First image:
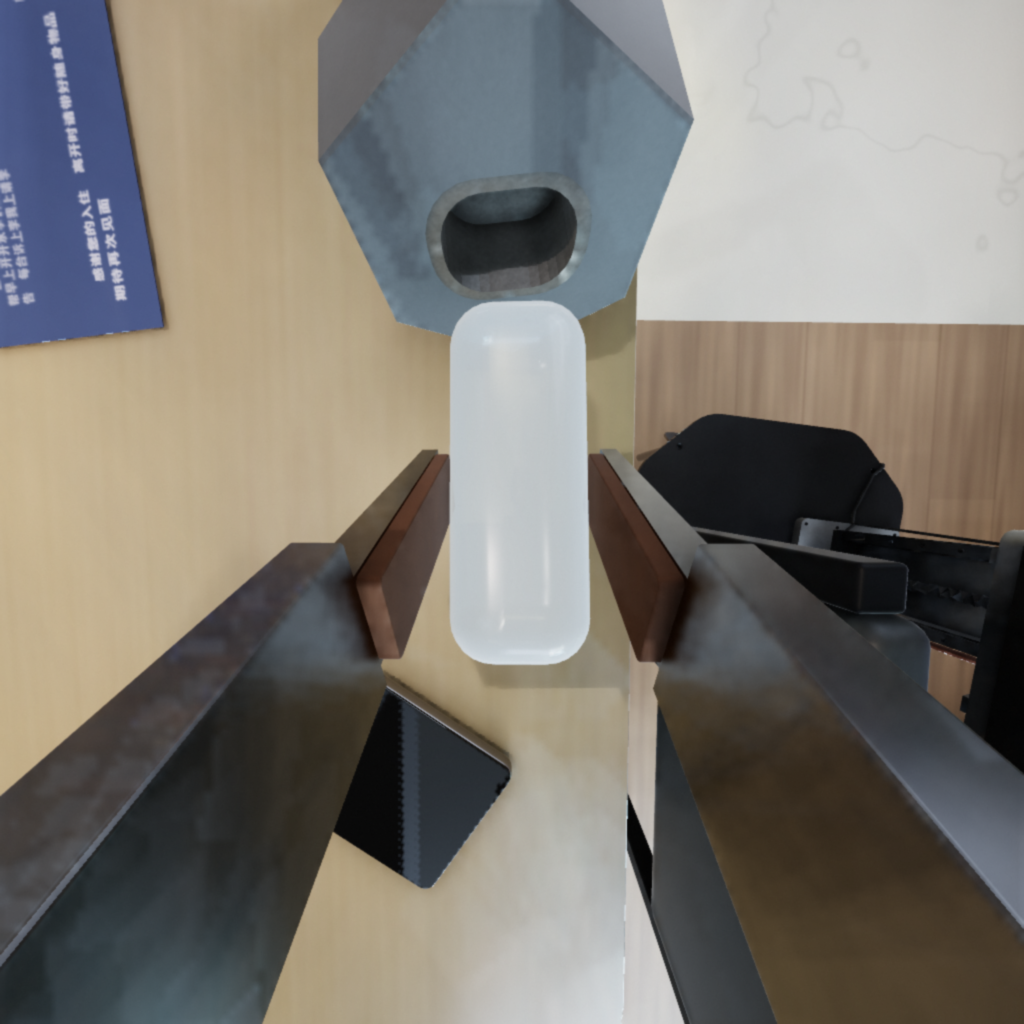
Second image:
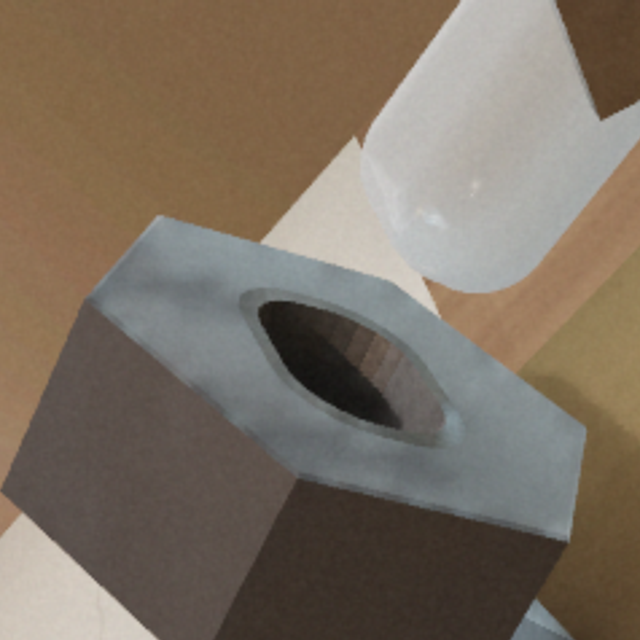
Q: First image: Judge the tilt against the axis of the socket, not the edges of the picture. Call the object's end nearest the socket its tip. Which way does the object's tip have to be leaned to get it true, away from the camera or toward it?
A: Away

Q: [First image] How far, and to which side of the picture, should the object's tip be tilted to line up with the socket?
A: 6° to the left

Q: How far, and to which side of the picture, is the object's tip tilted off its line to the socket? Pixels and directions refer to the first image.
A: 6° to the right

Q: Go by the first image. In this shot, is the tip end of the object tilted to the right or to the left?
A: It's tilted to the right.
